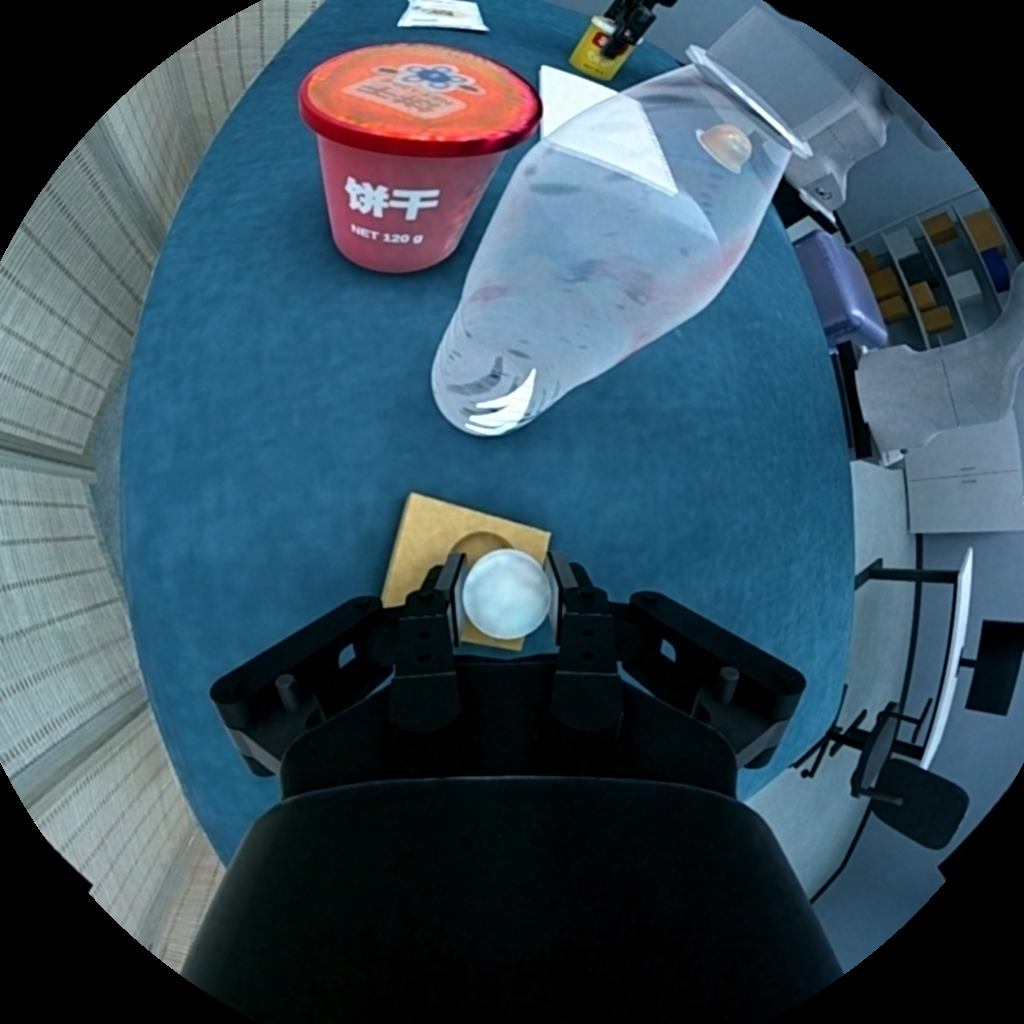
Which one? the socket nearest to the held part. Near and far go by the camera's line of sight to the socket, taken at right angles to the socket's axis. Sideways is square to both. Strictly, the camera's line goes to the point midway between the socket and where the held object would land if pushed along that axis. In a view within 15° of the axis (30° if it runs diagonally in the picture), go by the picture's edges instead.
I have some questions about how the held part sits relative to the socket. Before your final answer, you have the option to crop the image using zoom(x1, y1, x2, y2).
zoom(400, 480, 560, 640)
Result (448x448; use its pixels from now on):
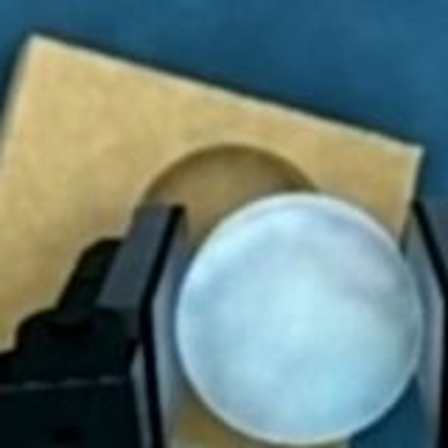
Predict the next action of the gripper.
Swing the held part's back end 8° up in the image and 16° farther from the camera, pivoting on its leading end. Shift the held part 0.36 cm up in the image and 0.38 cm closer to the camera. Then push it straight in.
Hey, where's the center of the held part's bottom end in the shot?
[299, 305]
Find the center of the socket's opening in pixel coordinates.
[232, 252]
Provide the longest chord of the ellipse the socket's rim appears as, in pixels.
216 px
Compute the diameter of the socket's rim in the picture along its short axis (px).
208 px
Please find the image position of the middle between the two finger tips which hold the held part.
[298, 281]
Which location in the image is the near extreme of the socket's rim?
[135, 208]
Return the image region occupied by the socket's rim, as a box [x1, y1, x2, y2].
[125, 143, 335, 358]
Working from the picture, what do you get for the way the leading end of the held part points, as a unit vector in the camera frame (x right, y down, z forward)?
[-0.01, 0.03, 1.00]
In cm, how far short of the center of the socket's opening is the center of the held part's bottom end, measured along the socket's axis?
3.02 cm
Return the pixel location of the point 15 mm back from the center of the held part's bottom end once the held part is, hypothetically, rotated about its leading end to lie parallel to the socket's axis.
[334, 322]
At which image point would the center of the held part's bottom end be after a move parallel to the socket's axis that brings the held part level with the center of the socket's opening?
[244, 279]
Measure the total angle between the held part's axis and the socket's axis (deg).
18°
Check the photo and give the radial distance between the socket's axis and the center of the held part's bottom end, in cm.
0.52 cm
